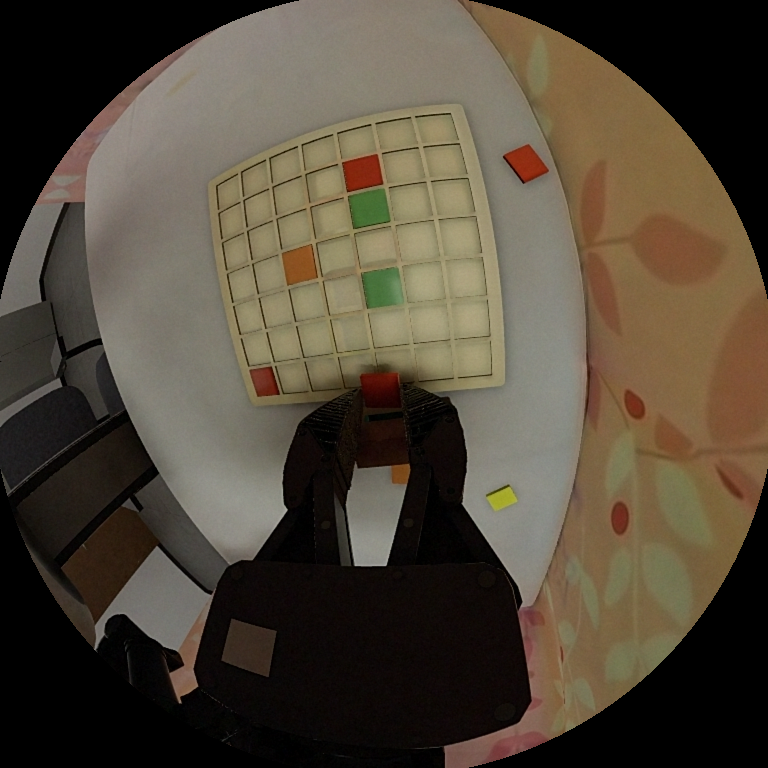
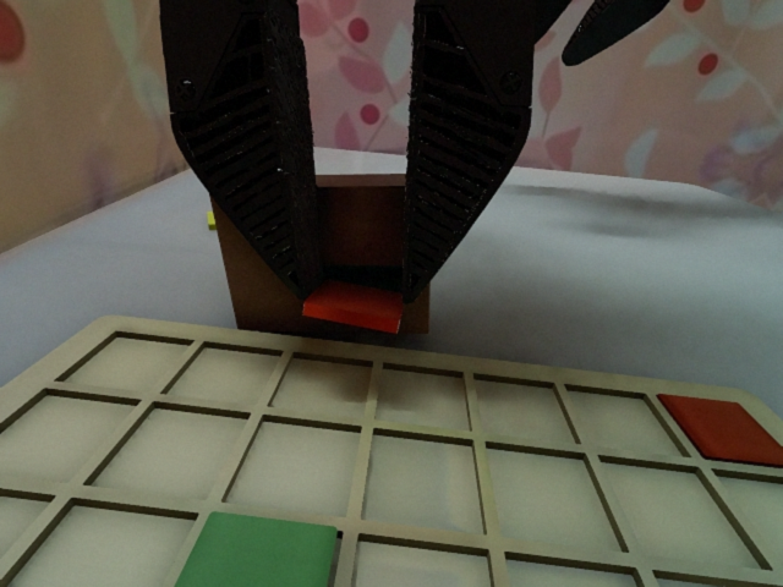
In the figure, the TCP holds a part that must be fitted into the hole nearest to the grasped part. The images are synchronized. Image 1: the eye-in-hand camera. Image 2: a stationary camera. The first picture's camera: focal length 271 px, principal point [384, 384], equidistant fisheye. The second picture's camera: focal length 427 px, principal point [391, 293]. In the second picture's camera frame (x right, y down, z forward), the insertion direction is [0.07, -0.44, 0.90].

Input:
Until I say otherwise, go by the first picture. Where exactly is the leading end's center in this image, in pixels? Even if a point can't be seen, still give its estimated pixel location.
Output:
[384, 406]
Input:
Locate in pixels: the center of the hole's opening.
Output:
[389, 415]
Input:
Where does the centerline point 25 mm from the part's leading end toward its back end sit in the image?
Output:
[378, 374]
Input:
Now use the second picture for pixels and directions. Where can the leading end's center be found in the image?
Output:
[365, 291]
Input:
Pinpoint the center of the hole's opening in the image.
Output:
[360, 279]
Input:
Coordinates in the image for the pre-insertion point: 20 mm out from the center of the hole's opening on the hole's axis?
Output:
[351, 308]
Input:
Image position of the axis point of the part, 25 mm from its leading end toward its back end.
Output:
[350, 317]
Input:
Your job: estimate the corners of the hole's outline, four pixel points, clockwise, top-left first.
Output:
[313, 266], [407, 267], [407, 292], [316, 291]
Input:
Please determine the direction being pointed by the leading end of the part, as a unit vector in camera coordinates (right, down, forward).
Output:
[0.10, -0.27, 0.96]
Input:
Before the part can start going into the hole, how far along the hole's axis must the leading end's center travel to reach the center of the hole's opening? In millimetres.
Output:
7.8 mm
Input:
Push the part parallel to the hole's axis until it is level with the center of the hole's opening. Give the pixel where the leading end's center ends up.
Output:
[368, 281]
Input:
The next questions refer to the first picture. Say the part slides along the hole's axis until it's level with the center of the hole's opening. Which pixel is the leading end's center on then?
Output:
[385, 416]
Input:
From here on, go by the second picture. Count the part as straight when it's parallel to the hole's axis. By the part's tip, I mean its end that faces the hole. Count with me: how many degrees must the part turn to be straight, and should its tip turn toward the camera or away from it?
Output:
9 degrees, toward the camera.
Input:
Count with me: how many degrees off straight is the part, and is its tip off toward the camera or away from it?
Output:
9 degrees, away from the camera.
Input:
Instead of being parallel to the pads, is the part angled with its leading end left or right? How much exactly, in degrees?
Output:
0°
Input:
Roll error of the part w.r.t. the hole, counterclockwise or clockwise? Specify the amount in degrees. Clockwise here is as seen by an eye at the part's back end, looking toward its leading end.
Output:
clockwise, 10°
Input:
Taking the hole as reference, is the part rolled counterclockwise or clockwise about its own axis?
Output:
clockwise
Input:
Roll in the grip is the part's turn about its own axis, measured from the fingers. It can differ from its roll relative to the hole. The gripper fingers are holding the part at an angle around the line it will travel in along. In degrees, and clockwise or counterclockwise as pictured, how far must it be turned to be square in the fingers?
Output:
10 degrees, counterclockwise
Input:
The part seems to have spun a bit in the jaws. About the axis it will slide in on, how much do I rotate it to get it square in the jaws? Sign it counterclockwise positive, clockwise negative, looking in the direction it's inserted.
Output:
10°
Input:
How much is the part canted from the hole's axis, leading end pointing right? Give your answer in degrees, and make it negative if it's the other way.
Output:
+4
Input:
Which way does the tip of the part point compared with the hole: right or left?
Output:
Right
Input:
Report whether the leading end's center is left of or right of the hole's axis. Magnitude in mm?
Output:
right, 2.6 mm
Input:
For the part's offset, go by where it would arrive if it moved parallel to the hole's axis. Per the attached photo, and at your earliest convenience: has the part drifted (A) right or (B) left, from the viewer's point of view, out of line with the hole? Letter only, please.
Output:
A
